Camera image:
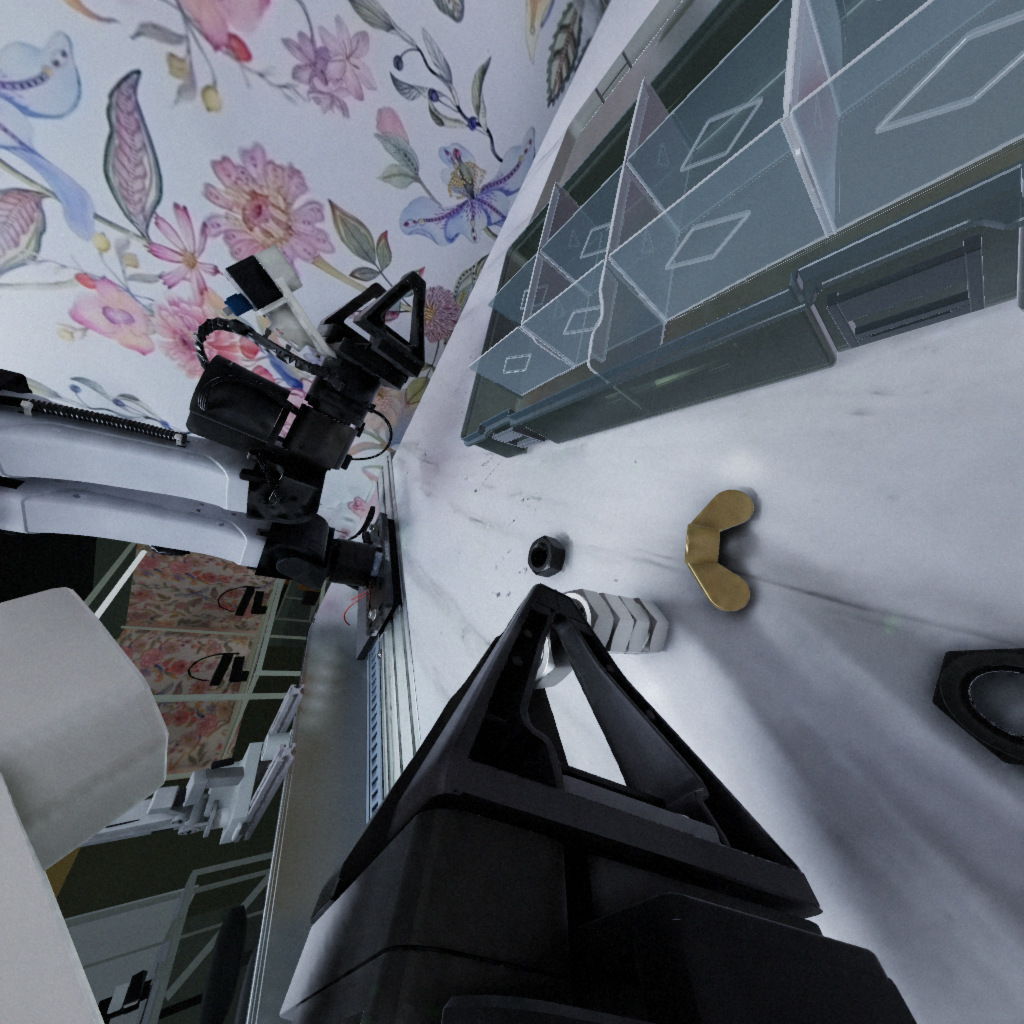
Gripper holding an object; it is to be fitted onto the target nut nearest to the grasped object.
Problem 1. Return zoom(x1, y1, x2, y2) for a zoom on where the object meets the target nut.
zoom(450, 510, 690, 750)
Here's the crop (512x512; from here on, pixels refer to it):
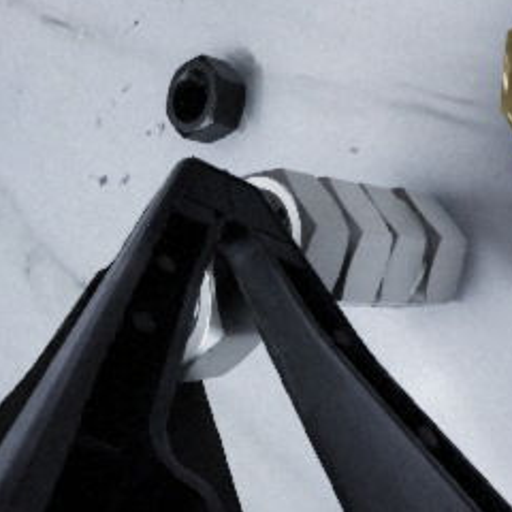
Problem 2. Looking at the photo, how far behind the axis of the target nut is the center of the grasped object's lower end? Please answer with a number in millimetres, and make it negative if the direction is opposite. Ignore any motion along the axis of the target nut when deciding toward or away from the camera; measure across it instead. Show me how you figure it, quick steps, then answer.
Leading end at (219, 287), target nut at (254, 233)
Gap along the axis ≈ 14.7 mm
Pushed straight on, it lands at (279, 291)
Its miss has a component of 26.6 px toward the viewer
Scale that way ≈ 4.04 px/mm
Offset = 26.6 / 4.04 = 6.6 mm
So: -6.6
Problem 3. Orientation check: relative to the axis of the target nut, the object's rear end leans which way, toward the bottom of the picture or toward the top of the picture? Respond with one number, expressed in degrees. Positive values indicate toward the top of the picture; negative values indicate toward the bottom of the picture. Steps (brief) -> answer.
Leading end at (219, 287)
10 mm back along its center line: (173, 290)
If it were straight, that would be at (174, 283)
The difference has a component of 6.3 px toward the bottom of the picture
At about 6.65 px/mm, that's 6.3 / 6.65 = 0.9 mm
Its rear end leans asin(0.9 / 10) = 5° that way, so its leading end points toward the top of the picture
So: -5
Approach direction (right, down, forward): [0.79, 0.27, 0.55]
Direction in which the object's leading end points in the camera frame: [0.80, 0.18, 0.57]
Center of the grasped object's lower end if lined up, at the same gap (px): (197, 225)
